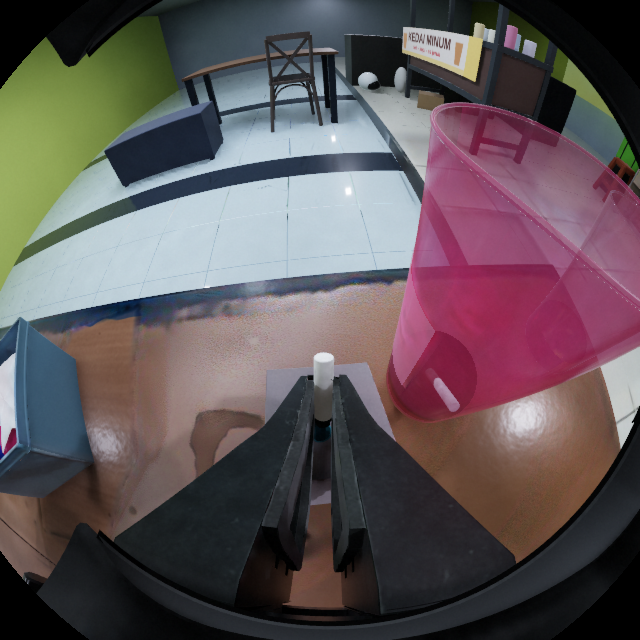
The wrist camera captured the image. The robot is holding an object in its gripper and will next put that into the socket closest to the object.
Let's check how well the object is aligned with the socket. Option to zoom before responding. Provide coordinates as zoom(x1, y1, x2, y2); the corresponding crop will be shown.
zoom(270, 340, 390, 460)
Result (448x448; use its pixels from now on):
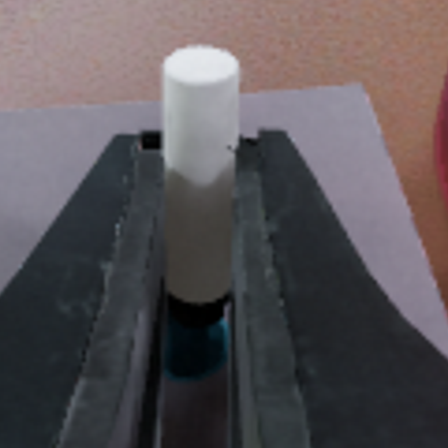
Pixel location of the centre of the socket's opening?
(190, 343)
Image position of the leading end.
(196, 321)
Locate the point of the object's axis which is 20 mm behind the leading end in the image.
(198, 160)
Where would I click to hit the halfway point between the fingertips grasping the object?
(199, 180)
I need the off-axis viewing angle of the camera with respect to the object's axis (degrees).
47.1
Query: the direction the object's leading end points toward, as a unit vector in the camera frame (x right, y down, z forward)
[0.00, 0.94, 0.35]
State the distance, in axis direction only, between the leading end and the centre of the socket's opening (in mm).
7.0
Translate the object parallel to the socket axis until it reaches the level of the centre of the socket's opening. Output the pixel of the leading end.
(195, 357)
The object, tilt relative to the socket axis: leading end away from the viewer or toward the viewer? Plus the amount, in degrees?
12.9° toward
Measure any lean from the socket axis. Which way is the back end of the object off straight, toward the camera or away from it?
Away from the camera, by 12.9°.
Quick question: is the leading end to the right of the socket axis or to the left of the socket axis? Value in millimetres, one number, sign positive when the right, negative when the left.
0.5
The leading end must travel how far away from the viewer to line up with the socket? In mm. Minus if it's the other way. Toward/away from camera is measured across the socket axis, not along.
1.8
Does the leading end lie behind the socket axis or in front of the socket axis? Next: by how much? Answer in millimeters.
1.8 mm in front
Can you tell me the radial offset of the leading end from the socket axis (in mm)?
1.9
